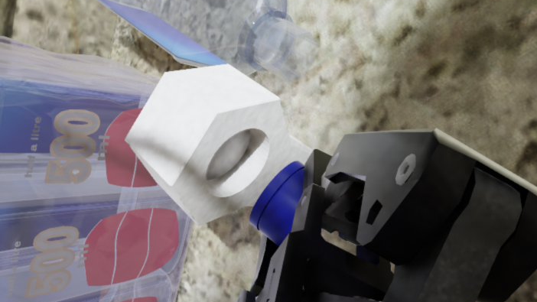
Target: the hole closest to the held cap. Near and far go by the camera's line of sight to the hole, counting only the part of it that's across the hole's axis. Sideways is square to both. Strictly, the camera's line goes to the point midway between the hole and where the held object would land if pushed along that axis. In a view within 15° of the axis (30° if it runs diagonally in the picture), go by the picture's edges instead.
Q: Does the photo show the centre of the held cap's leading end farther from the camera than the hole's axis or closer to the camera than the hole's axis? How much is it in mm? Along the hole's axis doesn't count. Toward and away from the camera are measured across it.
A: farther, 5.1 mm
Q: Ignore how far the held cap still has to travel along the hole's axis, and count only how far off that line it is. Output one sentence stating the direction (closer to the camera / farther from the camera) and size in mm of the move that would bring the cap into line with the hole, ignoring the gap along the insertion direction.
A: Move it 5.1 mm closer to the camera.
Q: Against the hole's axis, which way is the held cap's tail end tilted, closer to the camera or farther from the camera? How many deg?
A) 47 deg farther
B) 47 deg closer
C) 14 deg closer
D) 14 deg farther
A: D
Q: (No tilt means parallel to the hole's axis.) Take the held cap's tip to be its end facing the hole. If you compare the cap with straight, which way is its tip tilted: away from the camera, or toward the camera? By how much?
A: Toward the camera, 14 degrees
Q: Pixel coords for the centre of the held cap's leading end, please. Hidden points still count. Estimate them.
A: (276, 192)
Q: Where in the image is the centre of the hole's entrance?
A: (239, 163)
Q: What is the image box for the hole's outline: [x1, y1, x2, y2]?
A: [205, 128, 269, 197]
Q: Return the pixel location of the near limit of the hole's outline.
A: (219, 147)
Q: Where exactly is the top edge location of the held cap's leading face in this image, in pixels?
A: (300, 162)
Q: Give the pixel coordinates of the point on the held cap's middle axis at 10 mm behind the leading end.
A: (295, 207)
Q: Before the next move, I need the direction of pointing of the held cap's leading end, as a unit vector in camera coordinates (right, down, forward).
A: [-0.77, -0.56, 0.30]
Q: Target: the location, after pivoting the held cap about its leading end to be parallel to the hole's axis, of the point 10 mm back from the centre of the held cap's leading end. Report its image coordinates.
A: (293, 207)
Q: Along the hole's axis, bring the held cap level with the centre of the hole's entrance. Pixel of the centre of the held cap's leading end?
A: (245, 167)
